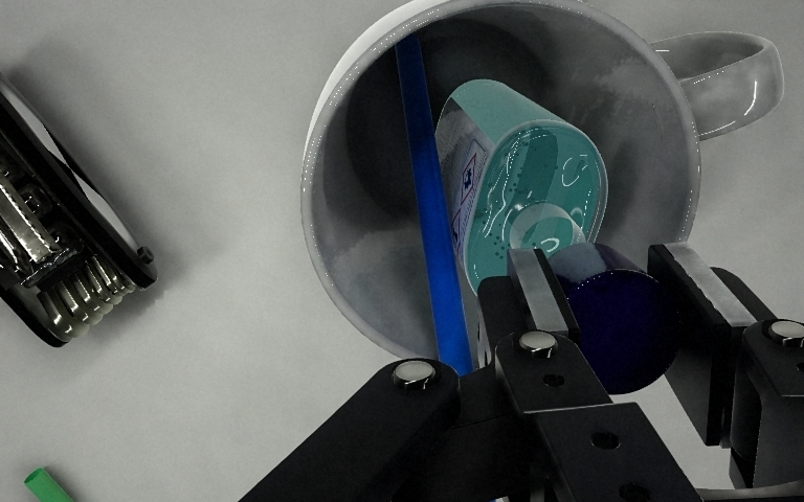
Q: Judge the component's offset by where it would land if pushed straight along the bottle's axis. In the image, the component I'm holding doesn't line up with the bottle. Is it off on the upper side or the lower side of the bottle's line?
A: lower

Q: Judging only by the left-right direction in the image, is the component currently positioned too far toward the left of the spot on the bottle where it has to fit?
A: No

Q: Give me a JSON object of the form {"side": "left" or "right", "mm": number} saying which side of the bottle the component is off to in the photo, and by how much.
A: {"side": "right", "mm": 3.2}

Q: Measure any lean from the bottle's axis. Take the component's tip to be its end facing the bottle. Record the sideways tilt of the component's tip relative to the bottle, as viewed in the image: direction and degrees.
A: Right, 5°

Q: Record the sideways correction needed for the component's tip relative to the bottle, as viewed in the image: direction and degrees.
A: Left, 5°

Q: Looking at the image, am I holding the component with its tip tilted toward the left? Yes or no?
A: No

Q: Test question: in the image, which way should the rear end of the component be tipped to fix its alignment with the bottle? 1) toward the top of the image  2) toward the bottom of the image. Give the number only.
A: 2

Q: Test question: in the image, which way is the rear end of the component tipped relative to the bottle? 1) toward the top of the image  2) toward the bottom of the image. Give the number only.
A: 1
